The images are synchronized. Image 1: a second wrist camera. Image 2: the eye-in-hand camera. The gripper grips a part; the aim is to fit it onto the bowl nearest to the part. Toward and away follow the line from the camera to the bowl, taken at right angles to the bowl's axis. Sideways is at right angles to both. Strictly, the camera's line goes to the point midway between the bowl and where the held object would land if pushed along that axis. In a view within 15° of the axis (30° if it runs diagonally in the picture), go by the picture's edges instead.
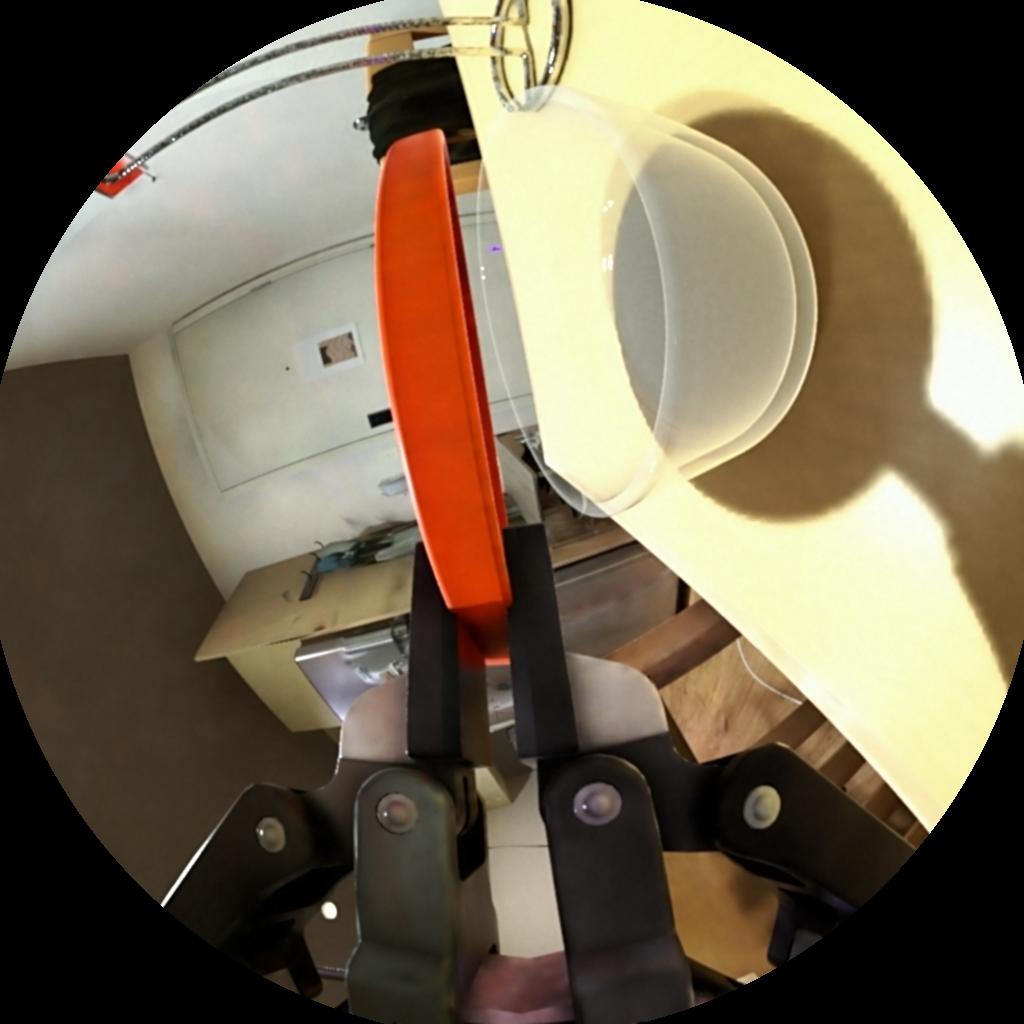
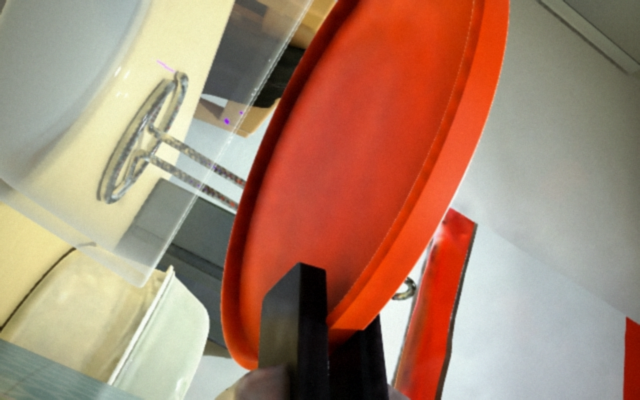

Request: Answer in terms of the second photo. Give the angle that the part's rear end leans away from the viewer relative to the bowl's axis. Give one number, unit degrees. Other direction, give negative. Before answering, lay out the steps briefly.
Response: Leading end at (309, 137)
10 mm back along its center line: (332, 149)
If it were straight, that would be at (332, 152)
The difference has a component of 0.8 px away from the viewer
At about 0.55 px/mm, that's 0.8 / 0.55 = 1.5 mm
Its rear end leans asin(1.5 / 10) = 9° that way, so its leading end points toward the viewer
Answer: 9
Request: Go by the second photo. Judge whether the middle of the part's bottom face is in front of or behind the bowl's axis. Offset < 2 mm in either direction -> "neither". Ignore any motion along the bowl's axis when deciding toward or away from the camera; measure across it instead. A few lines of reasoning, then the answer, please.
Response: The second photo: leading end at (309, 137), bowl at (242, 119)
The first photo: leading end at (485, 395), bowl at (531, 306)
Let g be the gap along the axis, d the offset away from the second photo's camera, and s the offset downward in the second photo
s ≈ -7.4 mm
In the second photo it looks 23.2 mm out along the axis: 1.0 g + 0.01 d = 23.2
In the first photo it looks 25.5 mm across the axis (down is positive): -0.77 d - 0.64 s = 25.5
Solving: g = 23.5 mm, d = -27.0 mm
Answer: in front
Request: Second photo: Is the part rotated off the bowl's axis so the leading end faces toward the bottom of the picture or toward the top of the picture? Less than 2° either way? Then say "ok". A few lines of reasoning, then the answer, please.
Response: Leading end at (309, 137)
10 mm back along its center line: (332, 149)
If it were straight, that would be at (332, 152)
The difference has a component of 3.2 px toward the top of the picture
At about 2.74 px/mm, that's 3.2 / 2.74 = 1.2 mm
Its rear end leans asin(1.2 / 10) = 7° that way, so its leading end points toward the bottom of the picture
Answer: down
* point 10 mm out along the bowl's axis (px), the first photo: (503, 310)
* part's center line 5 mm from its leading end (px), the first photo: (470, 397)
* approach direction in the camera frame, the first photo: [0.95, -0.28, 0.14]
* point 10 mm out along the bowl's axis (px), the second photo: (263, 132)
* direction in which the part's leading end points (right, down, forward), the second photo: [-0.86, -0.36, -0.36]
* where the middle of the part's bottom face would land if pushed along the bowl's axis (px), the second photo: (252, 102)
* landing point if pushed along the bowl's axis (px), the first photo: (553, 380)
